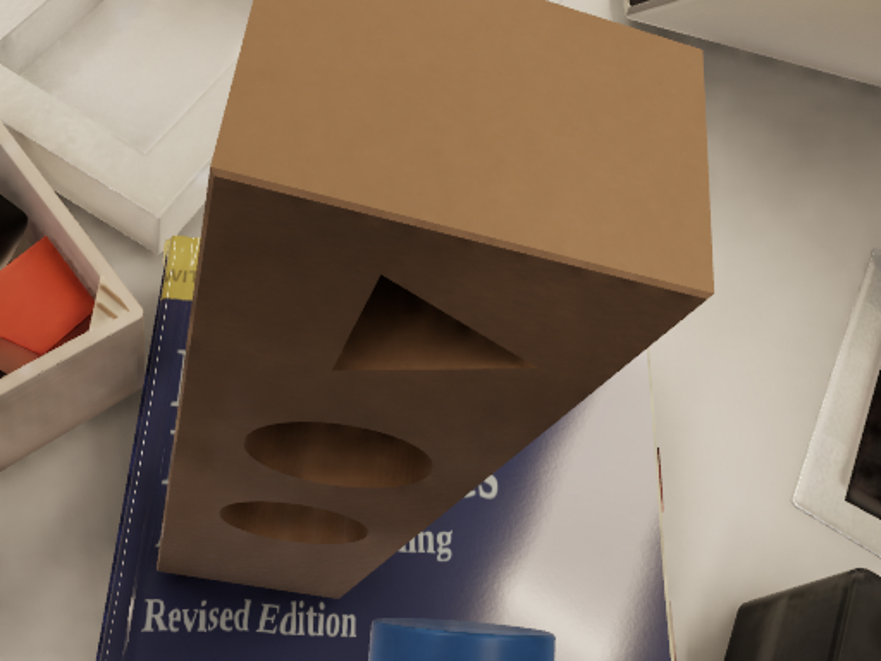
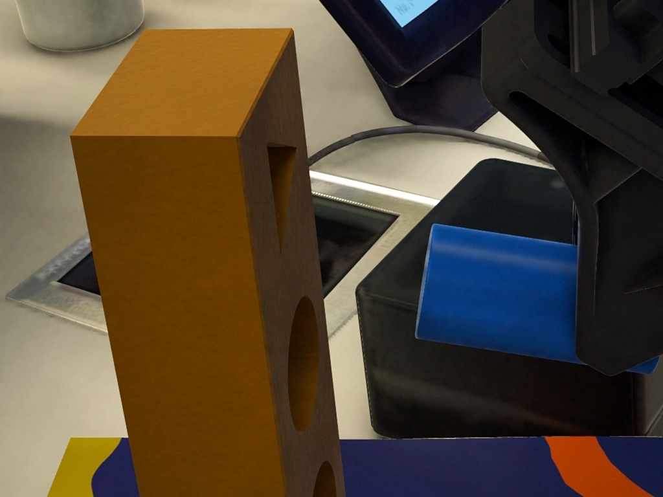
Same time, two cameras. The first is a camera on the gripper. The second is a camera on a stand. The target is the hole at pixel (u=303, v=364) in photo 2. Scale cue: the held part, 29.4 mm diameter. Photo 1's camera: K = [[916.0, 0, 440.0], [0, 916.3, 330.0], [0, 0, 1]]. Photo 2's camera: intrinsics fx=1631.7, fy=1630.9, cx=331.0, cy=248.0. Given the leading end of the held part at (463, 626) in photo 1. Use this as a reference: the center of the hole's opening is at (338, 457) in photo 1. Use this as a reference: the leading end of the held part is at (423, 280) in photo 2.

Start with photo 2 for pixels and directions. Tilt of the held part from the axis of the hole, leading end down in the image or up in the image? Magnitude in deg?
Up, 7 degrees
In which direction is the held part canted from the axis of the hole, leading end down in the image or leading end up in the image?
Up
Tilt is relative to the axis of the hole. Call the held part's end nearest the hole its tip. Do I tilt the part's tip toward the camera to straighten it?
No.
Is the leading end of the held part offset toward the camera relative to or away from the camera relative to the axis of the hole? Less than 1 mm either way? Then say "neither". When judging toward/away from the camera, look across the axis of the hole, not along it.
Away
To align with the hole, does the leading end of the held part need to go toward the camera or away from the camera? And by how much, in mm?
Toward, 12 mm
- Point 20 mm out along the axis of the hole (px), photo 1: (321, 569)
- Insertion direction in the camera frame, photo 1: [0.09, -0.89, 0.45]
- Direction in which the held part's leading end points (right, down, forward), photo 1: [0.07, -0.97, 0.25]
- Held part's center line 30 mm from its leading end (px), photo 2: (541, 298)
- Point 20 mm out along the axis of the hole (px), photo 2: (383, 367)
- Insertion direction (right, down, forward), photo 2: [-0.98, -0.02, 0.21]
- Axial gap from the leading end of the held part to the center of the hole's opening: 28 mm
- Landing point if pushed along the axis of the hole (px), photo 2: (317, 278)
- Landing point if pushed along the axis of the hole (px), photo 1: (476, 462)
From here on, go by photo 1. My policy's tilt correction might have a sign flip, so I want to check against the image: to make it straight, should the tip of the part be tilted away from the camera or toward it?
The tip should be tilted away from the camera.
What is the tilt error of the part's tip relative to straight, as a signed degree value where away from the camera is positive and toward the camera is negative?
-13°
